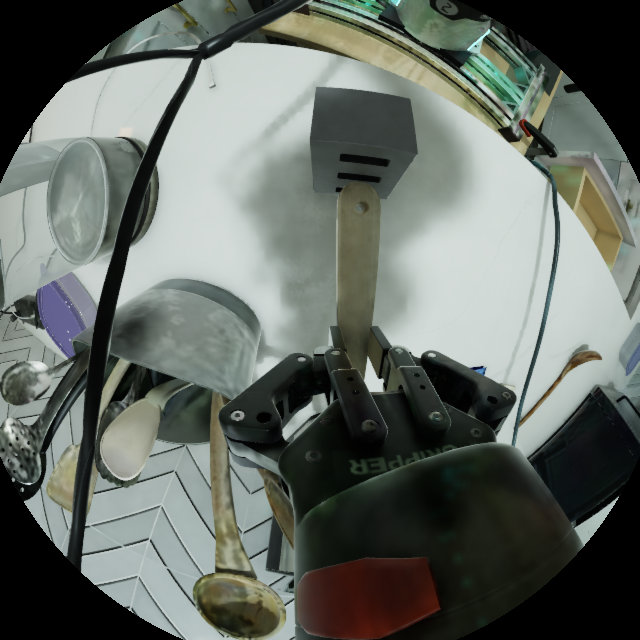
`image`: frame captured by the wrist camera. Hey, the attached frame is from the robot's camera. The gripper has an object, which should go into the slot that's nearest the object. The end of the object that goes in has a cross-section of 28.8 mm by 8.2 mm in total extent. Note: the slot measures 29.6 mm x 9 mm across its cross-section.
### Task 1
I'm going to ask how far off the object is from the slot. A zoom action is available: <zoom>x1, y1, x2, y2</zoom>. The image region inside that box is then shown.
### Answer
<zoom>260, 110, 450, 300</zoom>
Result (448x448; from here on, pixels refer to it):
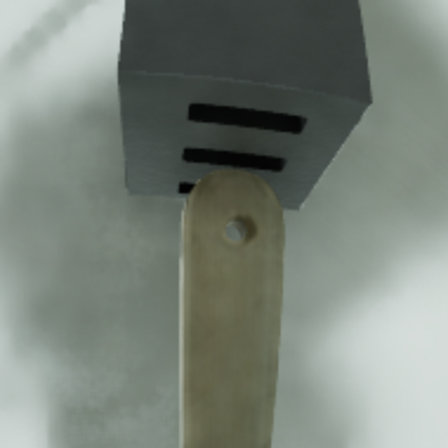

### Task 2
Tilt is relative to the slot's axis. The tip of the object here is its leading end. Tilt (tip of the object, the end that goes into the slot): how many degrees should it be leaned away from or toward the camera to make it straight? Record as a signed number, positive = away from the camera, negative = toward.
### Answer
11.0°

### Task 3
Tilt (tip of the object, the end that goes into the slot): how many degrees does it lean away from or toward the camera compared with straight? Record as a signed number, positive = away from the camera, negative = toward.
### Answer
-11.0°

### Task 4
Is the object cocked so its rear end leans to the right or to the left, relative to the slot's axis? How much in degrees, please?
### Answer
right, 1.0°

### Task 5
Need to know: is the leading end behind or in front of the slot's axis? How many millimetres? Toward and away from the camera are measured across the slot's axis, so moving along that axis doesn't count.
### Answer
in front, 0.4 mm

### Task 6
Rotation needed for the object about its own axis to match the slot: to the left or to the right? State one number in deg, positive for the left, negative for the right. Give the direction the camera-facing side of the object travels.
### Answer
4.5

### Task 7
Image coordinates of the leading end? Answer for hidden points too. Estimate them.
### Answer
(233, 172)

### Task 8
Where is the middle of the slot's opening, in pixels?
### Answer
(234, 159)

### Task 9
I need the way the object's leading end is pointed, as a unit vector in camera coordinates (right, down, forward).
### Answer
[0.02, -0.96, -0.28]

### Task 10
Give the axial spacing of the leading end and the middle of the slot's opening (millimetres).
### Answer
4.6 mm

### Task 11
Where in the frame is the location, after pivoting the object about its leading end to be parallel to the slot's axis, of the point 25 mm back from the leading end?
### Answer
(231, 251)
